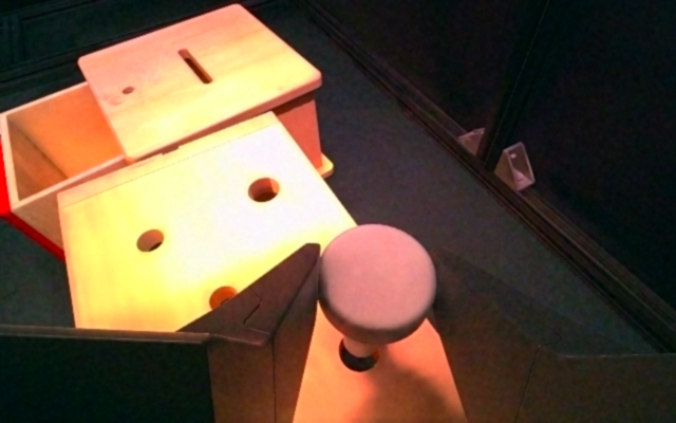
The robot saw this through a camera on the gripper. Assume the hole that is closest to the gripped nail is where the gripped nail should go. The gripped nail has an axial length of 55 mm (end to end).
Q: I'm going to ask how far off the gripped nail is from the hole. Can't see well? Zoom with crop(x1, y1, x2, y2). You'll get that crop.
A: crop(300, 250, 430, 380)
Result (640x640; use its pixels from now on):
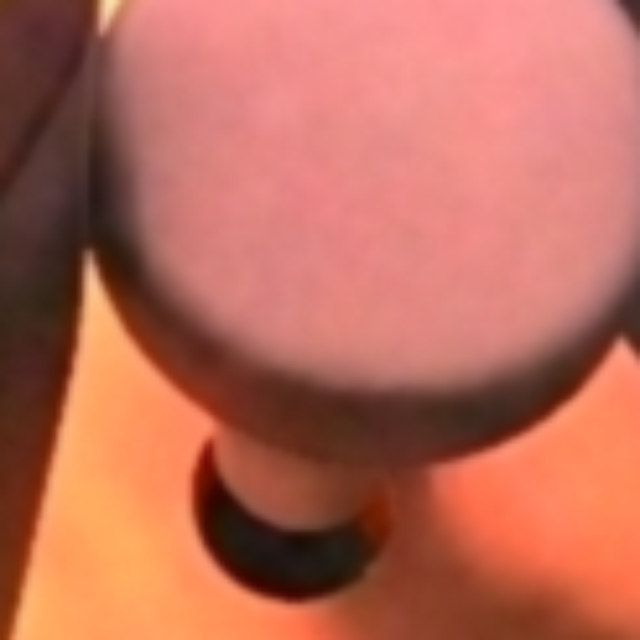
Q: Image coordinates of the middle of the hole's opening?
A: (292, 494)
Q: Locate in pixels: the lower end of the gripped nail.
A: (302, 440)
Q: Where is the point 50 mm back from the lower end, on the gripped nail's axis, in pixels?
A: (372, 149)
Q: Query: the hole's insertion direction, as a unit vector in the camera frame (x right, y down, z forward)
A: [0.05, 0.59, 0.80]
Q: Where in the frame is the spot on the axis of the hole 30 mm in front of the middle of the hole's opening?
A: (292, 356)
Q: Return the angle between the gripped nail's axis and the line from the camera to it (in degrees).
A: 19°
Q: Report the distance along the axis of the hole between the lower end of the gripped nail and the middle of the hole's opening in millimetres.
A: 2.4 mm
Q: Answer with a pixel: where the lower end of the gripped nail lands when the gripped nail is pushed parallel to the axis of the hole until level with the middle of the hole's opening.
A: (302, 449)
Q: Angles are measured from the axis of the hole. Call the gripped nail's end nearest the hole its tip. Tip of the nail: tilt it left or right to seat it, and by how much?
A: Right by 4°
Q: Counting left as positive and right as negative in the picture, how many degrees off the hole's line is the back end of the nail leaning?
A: -4°
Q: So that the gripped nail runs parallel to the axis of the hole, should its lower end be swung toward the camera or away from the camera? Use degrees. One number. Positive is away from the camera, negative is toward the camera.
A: 0
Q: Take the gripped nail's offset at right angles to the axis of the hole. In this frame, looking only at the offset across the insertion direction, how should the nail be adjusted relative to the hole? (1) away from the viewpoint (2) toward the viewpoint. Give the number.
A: 2
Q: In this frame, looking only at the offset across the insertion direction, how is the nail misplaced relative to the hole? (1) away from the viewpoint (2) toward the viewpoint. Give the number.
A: 1
